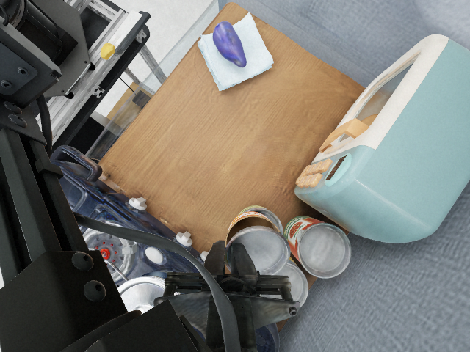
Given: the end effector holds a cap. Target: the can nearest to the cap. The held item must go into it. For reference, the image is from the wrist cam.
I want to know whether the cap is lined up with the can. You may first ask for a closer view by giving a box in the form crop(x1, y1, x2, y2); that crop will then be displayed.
crop(200, 200, 300, 300)
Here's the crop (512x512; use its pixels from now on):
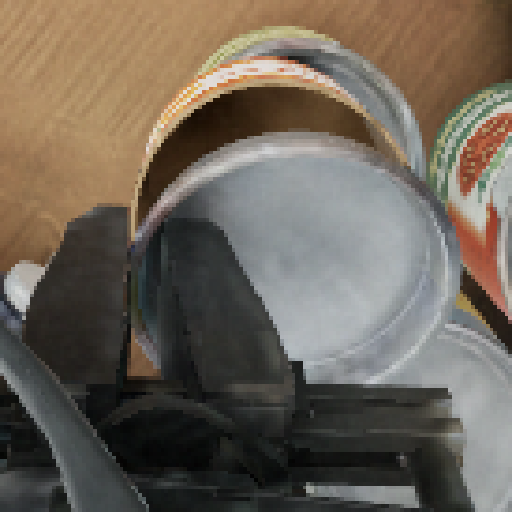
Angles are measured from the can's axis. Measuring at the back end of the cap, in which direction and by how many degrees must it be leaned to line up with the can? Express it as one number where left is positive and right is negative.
+4.5°
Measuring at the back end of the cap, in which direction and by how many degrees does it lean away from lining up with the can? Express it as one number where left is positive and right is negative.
-4.5°
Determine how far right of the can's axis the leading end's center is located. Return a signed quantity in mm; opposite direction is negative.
0.8
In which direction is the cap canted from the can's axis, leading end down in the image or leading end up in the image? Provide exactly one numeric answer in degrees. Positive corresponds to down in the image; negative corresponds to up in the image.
-26.6
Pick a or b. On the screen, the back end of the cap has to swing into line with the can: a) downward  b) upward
b
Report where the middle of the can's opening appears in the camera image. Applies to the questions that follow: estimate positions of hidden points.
x=276, y=228
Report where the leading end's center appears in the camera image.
x=286, y=253
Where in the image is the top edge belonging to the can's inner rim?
x=275, y=82
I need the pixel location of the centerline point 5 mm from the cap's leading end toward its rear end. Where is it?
x=290, y=271
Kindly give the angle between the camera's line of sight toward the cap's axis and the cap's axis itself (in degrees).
43.0
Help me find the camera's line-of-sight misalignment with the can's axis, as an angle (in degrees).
14.8
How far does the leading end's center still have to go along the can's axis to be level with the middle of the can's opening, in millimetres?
Hard to tell when looking along the axis: about 0 to 25 mm. A side view would settle it.
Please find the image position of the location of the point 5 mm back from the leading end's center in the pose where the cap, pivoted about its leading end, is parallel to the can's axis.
x=288, y=260
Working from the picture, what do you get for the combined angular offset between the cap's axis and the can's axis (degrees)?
27.0
